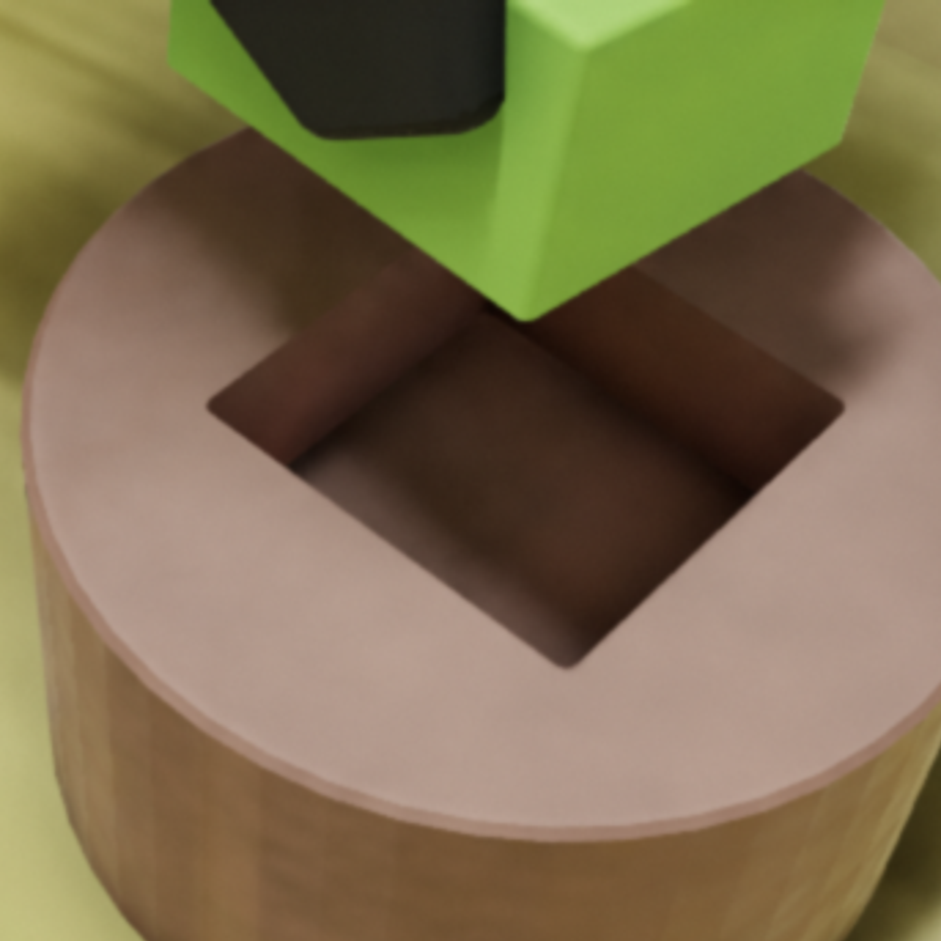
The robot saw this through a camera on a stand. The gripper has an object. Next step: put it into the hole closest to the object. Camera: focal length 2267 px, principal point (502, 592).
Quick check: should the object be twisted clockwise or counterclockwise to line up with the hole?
counterclockwise

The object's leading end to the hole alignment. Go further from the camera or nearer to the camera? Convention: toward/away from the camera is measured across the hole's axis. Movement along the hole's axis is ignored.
nearer

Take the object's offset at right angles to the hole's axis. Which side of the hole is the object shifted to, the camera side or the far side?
The far side, 3.2 mm.

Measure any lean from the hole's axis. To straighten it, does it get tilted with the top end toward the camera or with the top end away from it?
Top toward

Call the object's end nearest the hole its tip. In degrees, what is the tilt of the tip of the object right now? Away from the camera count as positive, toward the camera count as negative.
-6°

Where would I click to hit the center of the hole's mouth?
(531, 406)

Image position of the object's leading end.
(509, 104)

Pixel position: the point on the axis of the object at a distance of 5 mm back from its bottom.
(522, 38)

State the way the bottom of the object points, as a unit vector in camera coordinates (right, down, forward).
[-0.16, 0.68, 0.71]

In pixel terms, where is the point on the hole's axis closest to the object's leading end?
(574, 147)

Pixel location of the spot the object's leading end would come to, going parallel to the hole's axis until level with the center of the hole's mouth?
(475, 365)
